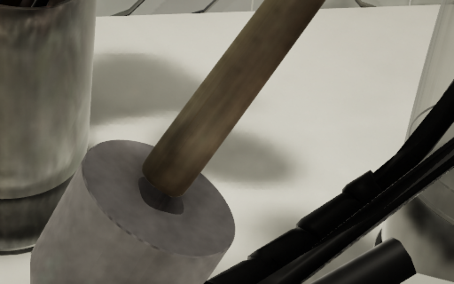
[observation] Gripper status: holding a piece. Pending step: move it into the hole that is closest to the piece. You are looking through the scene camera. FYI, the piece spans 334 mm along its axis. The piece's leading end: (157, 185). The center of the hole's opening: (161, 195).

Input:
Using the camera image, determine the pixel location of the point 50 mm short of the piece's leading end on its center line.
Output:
(233, 84)
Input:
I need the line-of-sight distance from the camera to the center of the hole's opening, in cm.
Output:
42.5 cm
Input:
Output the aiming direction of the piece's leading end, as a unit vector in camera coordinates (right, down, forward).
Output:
[-0.59, 0.79, 0.12]
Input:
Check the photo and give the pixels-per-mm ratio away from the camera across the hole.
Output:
1.3
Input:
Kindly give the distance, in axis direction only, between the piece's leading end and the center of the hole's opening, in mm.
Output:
3.3 mm
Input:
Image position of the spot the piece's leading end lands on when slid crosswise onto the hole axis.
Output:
(164, 189)
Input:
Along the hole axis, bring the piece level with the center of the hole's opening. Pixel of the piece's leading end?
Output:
(154, 191)
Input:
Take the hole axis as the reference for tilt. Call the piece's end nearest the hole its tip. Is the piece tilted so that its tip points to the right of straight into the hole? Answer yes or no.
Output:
no
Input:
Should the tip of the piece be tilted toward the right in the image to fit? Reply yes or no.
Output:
yes
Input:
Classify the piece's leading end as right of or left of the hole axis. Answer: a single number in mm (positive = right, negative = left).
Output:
-3.1
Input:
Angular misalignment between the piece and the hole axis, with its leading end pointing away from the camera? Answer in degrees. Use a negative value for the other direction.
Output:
-20
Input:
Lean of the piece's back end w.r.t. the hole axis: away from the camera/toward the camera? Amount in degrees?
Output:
Away, 20 degrees
